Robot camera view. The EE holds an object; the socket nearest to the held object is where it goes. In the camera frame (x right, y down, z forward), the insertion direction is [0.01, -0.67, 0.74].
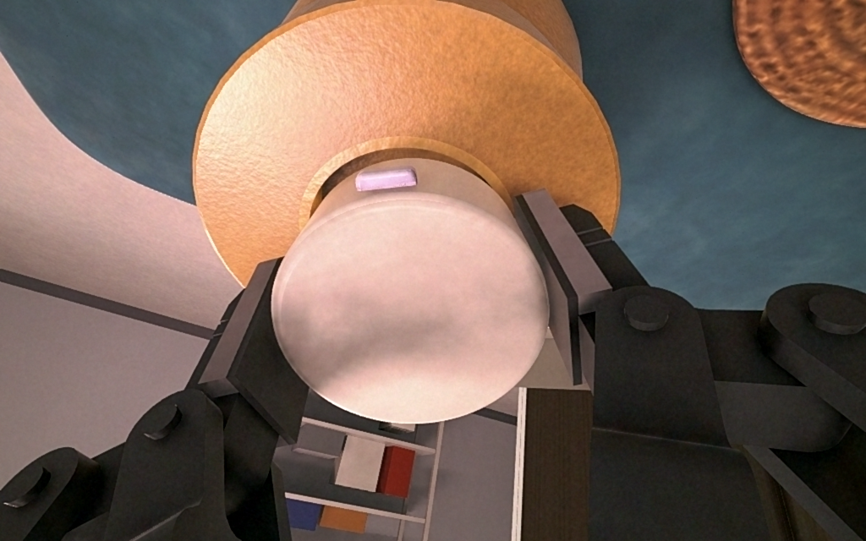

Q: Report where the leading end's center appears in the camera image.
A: [414, 266]
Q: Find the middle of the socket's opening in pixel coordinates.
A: [408, 240]
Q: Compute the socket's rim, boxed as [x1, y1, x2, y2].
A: [309, 147, 507, 306]
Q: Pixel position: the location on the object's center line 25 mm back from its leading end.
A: [411, 326]
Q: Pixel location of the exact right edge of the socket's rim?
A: [505, 247]
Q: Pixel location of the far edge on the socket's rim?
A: [404, 306]
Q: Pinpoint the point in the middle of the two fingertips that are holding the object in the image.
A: [410, 264]
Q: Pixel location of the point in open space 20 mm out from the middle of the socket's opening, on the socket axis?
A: [404, 290]
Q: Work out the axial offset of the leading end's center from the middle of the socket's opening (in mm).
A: 14.3 mm
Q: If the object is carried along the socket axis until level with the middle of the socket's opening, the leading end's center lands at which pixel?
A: [416, 232]
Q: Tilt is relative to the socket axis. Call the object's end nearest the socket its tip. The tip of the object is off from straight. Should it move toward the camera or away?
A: toward
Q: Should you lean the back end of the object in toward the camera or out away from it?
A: away
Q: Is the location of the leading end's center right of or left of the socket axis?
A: right
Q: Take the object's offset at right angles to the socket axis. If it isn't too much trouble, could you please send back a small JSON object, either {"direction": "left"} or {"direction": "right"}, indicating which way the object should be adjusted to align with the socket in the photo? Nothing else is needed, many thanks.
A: {"direction": "left"}
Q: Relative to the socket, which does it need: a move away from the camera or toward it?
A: away
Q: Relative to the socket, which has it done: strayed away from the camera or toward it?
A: toward
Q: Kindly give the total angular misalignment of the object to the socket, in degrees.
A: 14 degrees
